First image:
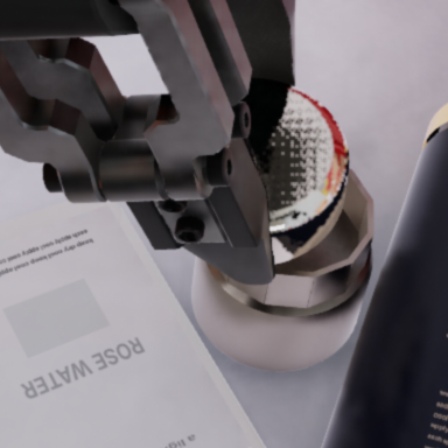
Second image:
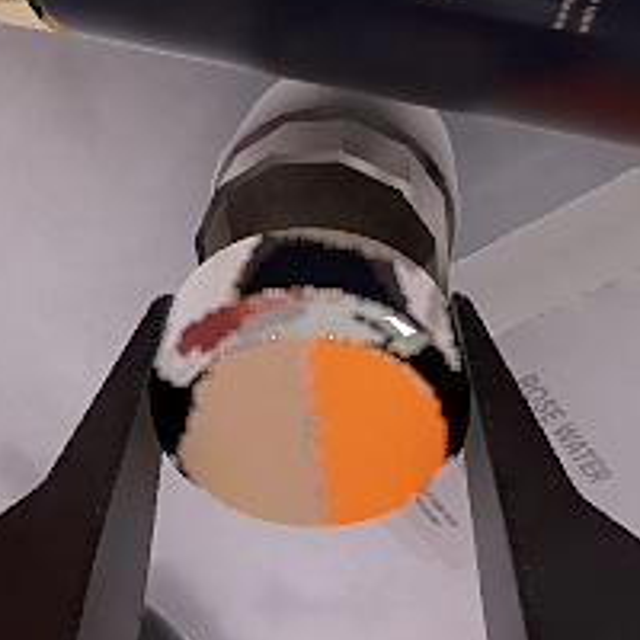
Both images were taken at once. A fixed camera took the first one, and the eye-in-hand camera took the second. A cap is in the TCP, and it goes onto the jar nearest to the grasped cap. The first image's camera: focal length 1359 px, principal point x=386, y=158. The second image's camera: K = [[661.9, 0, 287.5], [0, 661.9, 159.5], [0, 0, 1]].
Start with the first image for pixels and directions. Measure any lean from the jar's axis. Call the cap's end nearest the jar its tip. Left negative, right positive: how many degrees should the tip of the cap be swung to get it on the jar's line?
-4.0°
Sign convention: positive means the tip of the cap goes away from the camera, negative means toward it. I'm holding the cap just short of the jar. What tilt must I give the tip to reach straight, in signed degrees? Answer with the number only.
-7.0
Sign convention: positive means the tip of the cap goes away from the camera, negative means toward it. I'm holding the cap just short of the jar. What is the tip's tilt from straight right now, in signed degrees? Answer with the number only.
7.0
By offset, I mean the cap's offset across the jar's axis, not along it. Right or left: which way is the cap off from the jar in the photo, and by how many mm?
Left, 9.9 mm
